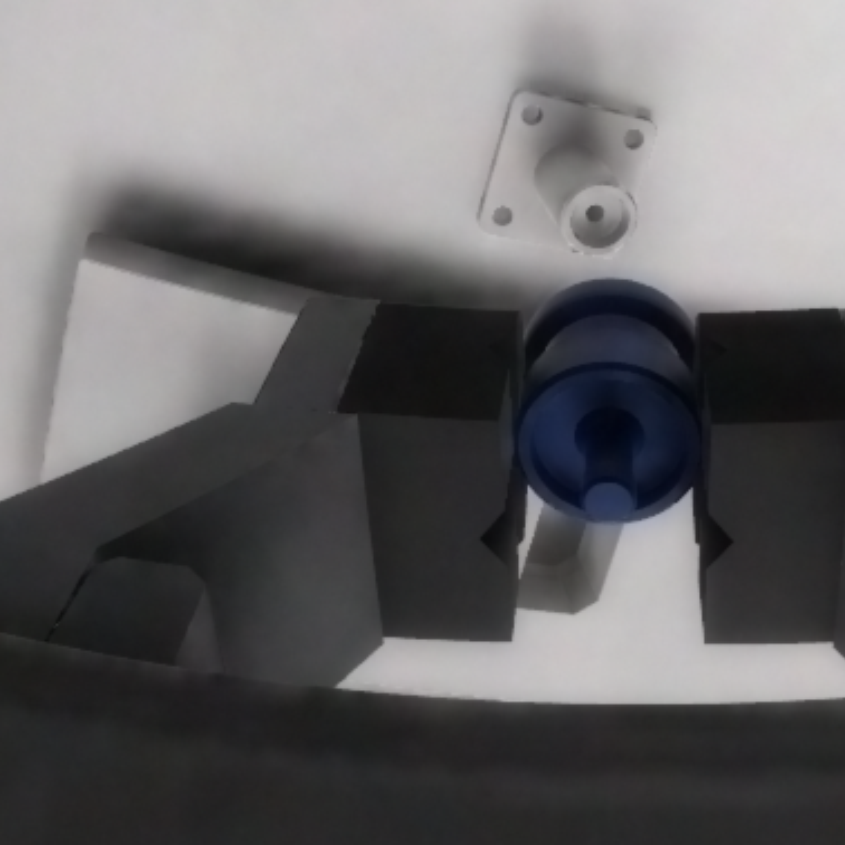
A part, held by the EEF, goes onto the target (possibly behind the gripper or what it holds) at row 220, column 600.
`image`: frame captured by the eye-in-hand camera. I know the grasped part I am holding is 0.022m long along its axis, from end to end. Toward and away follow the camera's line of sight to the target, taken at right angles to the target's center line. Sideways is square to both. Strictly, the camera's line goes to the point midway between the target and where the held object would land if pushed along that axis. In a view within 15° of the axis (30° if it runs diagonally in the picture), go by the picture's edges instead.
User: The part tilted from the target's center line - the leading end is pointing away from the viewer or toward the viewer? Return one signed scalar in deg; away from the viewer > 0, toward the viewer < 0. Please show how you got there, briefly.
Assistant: Leading end at (611, 357)
20 mm back along its center line: (608, 483)
If it were straight, that would be at (689, 482)
The difference has a component of 37.2 px toward the viewer
At about 12.58 px/mm, that's 37.2 / 12.58 = 3.0 mm
Its rear end leans asin(3.0 / 20) = 9° that way, so its leading end points away from the viewer
Final answer: 9
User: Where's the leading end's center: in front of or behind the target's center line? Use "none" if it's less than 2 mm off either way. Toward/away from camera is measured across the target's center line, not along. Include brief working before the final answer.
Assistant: Leading end at (611, 357), target at (600, 220)
Gap along the axis ≈ 32.9 mm
Pushed straight on, it lands at (531, 223)
Its miss has a component of 34.4 px toward the viewer
Scale that way ≈ 8.95 px/mm
Offset = 34.4 / 8.95 = 3.8 mm
Final answer: in front
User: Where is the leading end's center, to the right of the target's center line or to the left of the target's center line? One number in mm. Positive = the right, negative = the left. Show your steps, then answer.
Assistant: Leading end at (611, 357), target at (600, 220)
Gap along the axis ≈ 32.9 mm
Pushed straight on, it lands at (531, 223)
Its miss has a component of 59.2 px to the left
Scale that way ≈ 9.66 px/mm
Offset = 59.2 / 9.66 = 6.1 mm
Final answer: -6.1
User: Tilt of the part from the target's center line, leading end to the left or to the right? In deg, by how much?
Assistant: 12° right
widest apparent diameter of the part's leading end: 181 px
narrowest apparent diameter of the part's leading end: 159 px
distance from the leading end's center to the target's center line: 7.2 mm
